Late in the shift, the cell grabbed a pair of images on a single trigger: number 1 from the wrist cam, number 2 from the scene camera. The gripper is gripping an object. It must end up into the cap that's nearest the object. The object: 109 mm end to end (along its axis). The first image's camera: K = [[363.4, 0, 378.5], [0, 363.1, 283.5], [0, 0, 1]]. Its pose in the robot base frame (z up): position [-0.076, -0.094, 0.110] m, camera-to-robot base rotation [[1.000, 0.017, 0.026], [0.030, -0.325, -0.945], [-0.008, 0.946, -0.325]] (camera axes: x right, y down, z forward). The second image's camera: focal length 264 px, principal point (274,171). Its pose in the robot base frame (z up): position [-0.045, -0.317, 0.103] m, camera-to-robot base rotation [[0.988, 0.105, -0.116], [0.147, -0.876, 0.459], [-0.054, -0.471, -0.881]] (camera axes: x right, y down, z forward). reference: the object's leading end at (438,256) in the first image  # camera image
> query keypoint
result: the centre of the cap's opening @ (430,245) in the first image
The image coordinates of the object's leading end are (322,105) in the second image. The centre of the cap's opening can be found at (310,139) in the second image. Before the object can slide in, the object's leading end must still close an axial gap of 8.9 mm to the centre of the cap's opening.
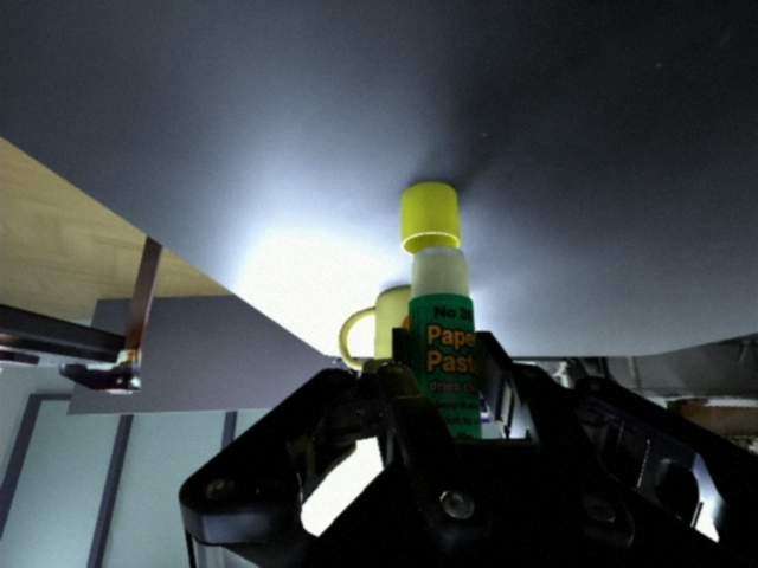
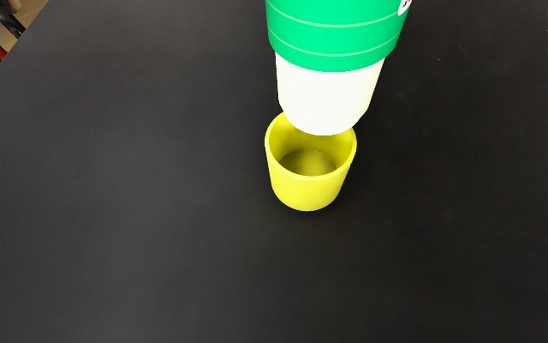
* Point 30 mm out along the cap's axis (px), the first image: (432,301)
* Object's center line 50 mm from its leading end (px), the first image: (442,358)
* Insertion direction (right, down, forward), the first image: [0.01, -0.95, 0.32]
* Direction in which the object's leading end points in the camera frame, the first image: [0.03, -0.93, 0.36]
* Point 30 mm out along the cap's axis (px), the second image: (318,65)
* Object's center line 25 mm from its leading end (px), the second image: (331,28)
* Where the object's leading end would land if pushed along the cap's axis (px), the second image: (319,123)
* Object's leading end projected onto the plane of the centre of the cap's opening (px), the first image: (437,239)

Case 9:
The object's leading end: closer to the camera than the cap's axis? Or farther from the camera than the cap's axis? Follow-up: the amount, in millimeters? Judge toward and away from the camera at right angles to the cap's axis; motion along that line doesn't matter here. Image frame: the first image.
Closer, 6.4 mm

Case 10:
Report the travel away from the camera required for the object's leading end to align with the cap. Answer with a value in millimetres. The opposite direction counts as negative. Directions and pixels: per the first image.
6.4

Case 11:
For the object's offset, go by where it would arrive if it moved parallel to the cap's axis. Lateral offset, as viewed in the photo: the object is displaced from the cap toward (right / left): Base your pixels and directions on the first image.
Right

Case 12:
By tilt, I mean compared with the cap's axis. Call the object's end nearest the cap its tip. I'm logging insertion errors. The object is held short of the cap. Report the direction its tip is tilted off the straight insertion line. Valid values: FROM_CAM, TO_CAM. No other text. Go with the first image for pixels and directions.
FROM_CAM

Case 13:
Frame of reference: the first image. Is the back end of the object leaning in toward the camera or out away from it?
toward
